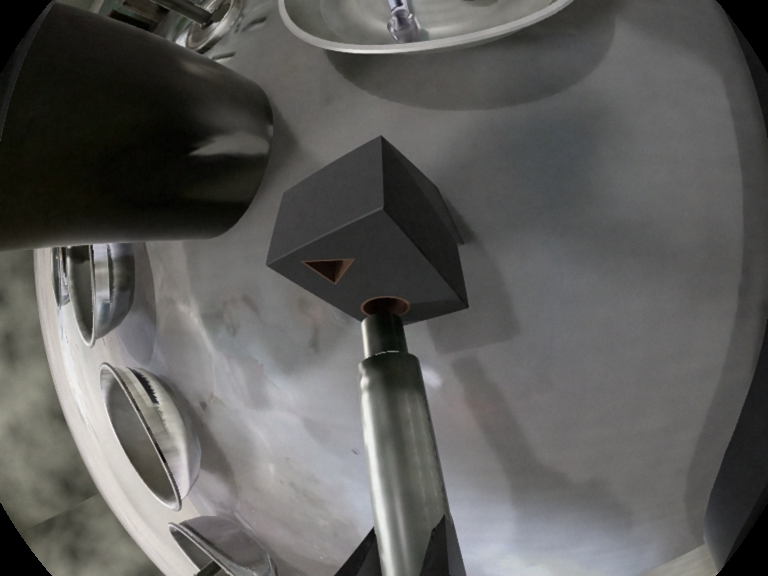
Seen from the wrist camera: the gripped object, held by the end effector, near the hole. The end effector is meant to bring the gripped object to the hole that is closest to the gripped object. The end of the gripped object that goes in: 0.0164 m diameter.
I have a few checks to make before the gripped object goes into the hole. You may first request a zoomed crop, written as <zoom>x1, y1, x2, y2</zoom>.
<zoom>270, 240, 520, 490</zoom>
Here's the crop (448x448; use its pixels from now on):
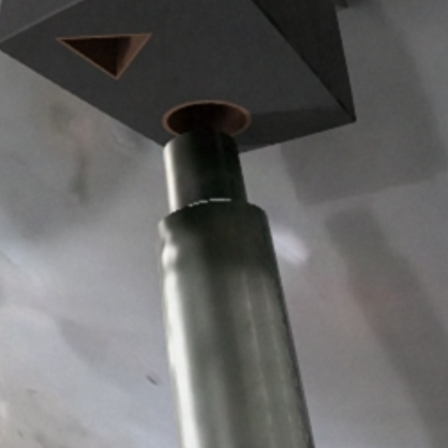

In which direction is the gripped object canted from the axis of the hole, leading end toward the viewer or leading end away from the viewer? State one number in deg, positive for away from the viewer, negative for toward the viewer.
11

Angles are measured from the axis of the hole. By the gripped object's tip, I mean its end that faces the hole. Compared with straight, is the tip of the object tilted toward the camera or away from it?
The tip is tilted 11° away from the camera.

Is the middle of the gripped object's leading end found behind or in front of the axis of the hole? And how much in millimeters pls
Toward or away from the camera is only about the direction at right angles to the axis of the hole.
Behind, 5.4 mm

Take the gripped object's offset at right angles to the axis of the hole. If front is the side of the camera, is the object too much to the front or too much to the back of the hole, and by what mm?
Too much to the back, 5.4 mm.
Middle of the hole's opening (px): (206, 121)
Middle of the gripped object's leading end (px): (200, 152)
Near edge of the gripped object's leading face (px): (198, 129)
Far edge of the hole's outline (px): (207, 138)
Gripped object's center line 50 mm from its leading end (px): (235, 377)
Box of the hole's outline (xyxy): [166, 102, 247, 138]
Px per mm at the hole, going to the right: 4.6
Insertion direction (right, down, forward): [-0.03, -0.86, 0.50]
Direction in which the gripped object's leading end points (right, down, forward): [-0.13, -0.74, 0.66]
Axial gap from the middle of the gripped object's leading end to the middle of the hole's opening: 4.7 mm
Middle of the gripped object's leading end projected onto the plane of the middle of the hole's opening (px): (199, 132)
